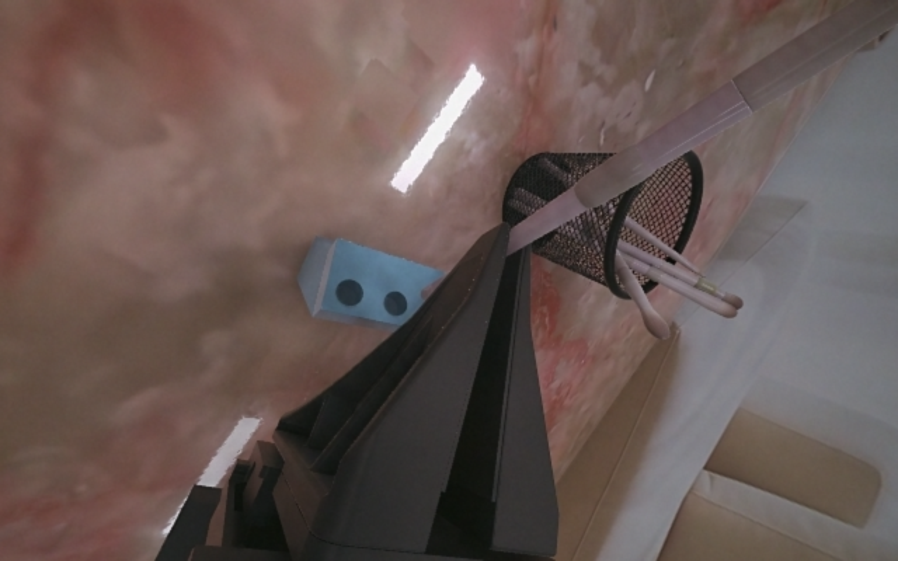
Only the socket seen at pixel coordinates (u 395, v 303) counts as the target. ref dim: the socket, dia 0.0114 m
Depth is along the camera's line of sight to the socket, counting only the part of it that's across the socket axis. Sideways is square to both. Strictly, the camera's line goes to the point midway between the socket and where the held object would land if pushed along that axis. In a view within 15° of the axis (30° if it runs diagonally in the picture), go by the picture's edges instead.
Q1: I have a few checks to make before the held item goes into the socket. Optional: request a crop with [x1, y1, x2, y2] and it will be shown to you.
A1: [330, 200, 480, 350]
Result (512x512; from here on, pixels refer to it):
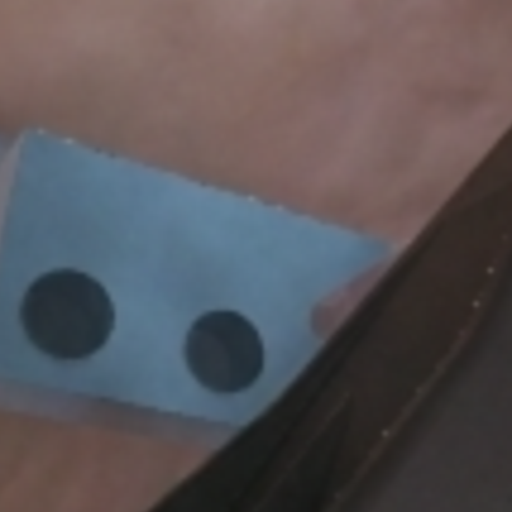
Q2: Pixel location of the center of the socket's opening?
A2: (225, 351)
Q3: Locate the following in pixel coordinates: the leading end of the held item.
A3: (322, 327)
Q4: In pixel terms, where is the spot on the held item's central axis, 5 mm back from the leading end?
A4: (342, 314)
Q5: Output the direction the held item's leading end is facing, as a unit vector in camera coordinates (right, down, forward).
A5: [-0.56, 0.35, 0.75]
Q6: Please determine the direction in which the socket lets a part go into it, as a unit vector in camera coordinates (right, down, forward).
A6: [-0.54, 0.26, 0.80]
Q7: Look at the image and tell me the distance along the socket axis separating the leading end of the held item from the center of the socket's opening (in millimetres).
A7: 13 mm
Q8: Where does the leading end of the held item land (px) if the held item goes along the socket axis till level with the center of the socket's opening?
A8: (277, 347)
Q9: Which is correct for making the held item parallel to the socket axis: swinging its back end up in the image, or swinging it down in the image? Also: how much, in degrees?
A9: down, 4°
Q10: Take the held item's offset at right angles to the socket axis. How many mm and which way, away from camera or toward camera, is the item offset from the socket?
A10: 7 mm away from the camera.
